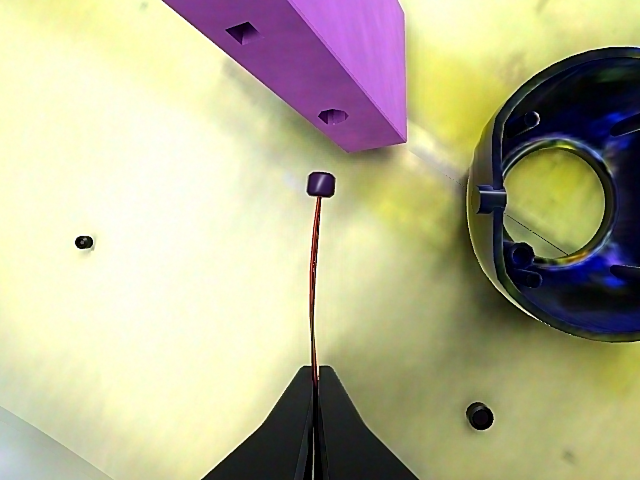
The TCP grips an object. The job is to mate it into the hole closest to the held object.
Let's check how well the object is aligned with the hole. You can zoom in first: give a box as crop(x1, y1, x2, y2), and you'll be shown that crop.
crop(180, 40, 450, 310)
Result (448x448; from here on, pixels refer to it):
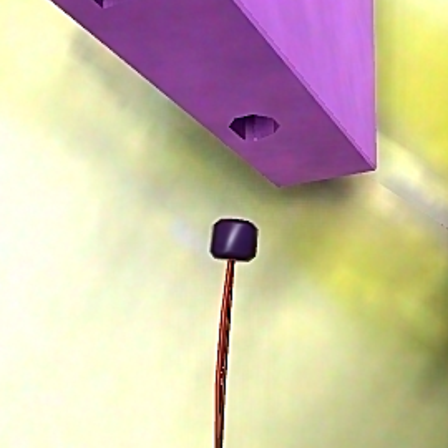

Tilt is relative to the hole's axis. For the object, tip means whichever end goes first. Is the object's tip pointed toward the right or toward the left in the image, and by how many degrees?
Toward the right, 3°

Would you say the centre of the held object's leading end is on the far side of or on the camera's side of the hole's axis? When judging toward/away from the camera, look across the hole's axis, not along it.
camera's side

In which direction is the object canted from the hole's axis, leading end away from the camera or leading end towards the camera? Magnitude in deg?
towards, 10 degrees
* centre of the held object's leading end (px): [234, 221]
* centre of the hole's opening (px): [255, 127]
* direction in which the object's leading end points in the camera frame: [0.07, -1.00, 0.00]
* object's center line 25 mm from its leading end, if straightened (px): [232, 406]
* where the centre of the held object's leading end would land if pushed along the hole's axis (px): [236, 124]
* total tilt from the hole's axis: 11 degrees
